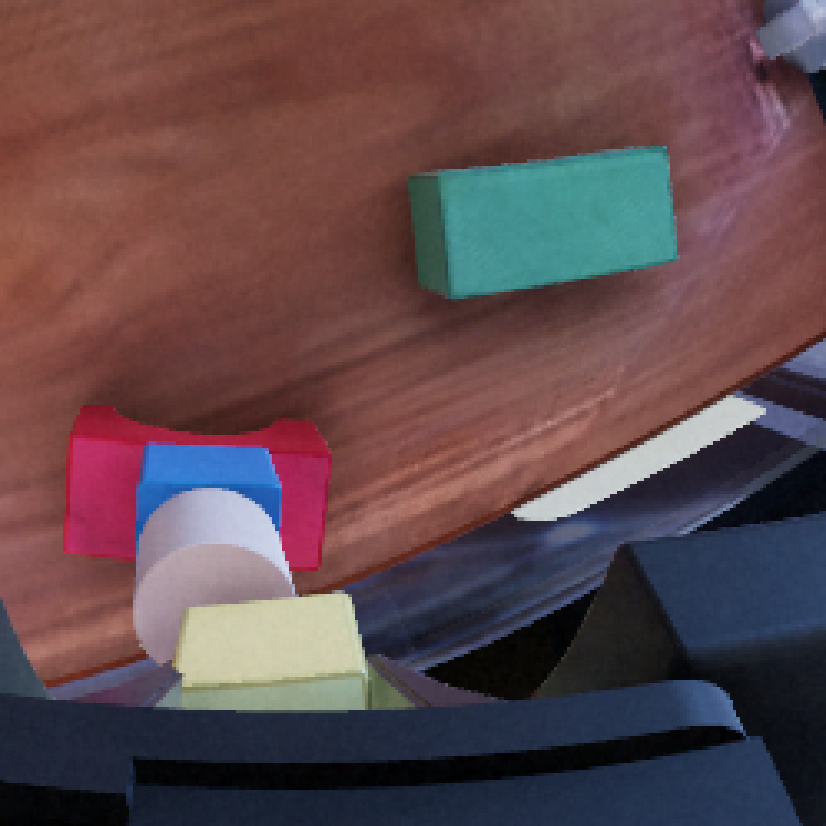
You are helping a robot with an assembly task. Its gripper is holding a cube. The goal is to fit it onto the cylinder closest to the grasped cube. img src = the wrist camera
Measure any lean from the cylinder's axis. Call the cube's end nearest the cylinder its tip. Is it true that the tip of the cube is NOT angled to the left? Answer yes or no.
yes
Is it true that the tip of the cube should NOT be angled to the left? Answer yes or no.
no
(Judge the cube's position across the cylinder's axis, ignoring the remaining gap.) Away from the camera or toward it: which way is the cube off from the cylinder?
away
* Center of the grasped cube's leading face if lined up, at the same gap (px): (216, 623)
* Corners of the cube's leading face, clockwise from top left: (179, 605), (349, 587), (367, 733), (206, 749)
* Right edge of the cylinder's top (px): (299, 603)
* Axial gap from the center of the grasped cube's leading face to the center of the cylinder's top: 3 mm
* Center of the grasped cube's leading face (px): (275, 673)
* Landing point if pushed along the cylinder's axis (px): (274, 665)
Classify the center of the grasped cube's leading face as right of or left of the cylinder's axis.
Right
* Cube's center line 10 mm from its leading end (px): (275, 702)
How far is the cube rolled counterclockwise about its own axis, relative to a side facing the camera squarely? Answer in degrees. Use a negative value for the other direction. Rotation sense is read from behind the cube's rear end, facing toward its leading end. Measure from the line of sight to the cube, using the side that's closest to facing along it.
7
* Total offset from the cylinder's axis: 15 mm
